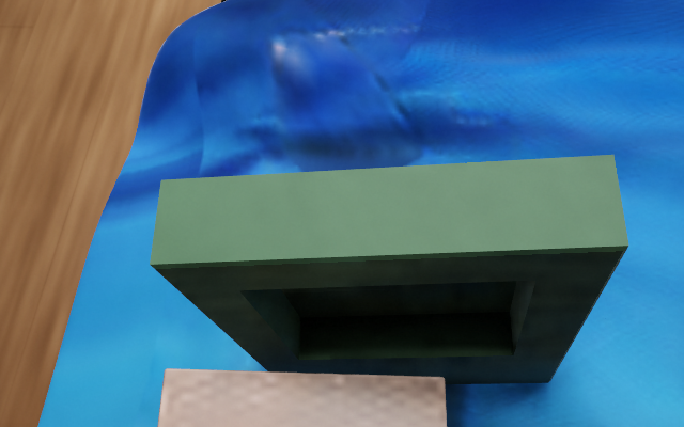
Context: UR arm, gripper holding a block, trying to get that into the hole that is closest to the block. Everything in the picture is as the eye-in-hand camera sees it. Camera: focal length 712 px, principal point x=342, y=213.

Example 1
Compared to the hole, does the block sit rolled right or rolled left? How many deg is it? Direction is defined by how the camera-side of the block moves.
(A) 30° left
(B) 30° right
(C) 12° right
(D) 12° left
C

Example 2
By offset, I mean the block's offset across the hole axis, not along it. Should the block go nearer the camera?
Yes

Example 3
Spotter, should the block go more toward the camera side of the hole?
Yes

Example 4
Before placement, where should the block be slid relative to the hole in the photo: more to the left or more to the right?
It should be slid more to the right.

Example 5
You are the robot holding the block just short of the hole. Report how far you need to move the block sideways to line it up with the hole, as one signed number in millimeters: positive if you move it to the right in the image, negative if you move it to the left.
+22 mm

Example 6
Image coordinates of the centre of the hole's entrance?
x=395, y=327

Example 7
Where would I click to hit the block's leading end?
x=303, y=397

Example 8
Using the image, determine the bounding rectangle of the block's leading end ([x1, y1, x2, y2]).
[163, 367, 445, 418]

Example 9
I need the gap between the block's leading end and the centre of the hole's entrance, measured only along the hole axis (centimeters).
1.4 cm

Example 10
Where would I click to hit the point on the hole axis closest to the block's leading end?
x=396, y=388

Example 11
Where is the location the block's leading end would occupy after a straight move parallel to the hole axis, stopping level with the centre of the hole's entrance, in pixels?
x=306, y=340
